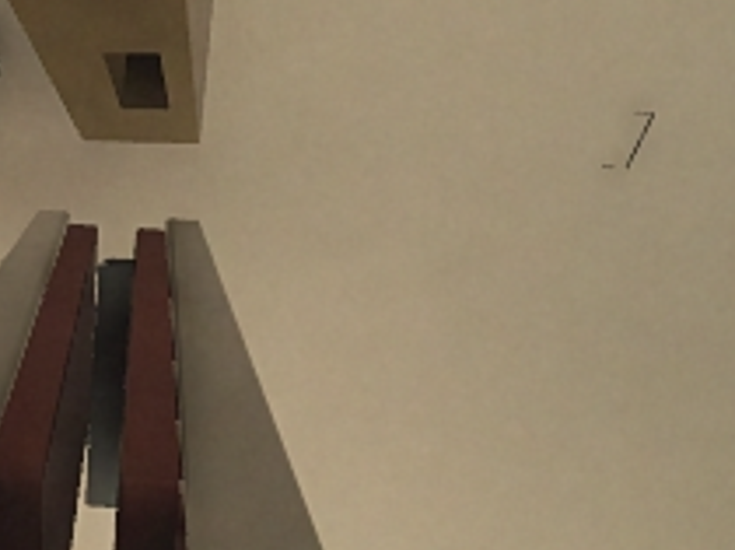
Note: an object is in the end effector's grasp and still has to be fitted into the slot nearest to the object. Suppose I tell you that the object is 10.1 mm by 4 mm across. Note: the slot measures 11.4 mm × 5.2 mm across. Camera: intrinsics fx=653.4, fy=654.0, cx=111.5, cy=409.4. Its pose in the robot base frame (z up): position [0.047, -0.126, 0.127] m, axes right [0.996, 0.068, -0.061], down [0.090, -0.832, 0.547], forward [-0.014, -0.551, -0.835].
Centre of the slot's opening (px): (138, 83)
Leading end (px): (120, 261)
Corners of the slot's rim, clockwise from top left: (102, 53), (159, 53), (170, 110), (121, 109)
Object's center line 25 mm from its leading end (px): (105, 481)
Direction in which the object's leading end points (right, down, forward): [0.06, -0.95, -0.29]
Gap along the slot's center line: 16.6 mm
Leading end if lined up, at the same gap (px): (123, 253)
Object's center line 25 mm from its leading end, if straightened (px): (99, 498)
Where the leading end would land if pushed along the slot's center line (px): (134, 102)

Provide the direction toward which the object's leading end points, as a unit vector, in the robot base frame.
[-0.02, 0.96, -0.28]

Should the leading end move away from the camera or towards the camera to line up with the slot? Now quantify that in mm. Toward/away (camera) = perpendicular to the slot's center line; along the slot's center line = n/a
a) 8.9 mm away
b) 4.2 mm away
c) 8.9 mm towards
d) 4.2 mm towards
d

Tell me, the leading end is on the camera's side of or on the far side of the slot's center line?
Far side

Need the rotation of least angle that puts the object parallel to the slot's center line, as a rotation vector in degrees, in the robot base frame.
[-16, -1, -1]

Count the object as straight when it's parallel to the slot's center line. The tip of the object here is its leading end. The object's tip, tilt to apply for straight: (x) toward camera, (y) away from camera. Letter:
y

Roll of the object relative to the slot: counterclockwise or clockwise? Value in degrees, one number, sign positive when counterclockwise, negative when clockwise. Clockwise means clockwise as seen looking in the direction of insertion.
-9
